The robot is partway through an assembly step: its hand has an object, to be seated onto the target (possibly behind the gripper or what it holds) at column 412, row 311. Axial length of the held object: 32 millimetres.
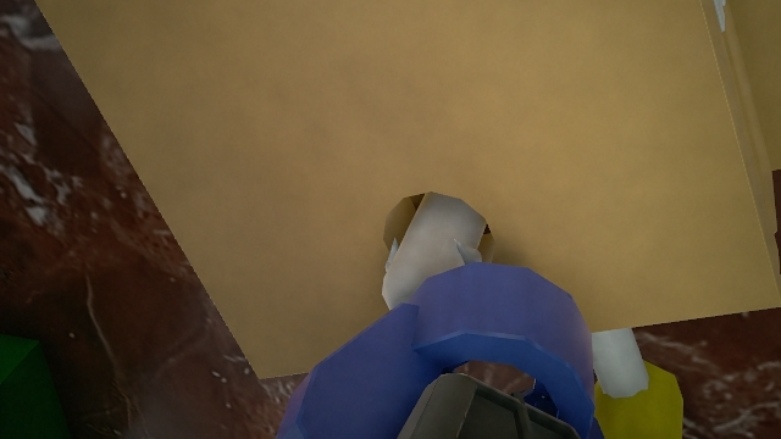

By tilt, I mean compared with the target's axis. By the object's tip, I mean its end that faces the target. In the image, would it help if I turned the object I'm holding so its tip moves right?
Yes

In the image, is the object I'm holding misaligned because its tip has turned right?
No

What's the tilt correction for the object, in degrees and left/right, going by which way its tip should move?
7° right

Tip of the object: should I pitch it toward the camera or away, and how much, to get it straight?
Toward, 4°

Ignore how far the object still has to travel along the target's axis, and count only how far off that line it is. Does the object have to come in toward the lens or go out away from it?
out

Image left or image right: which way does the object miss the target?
Image right
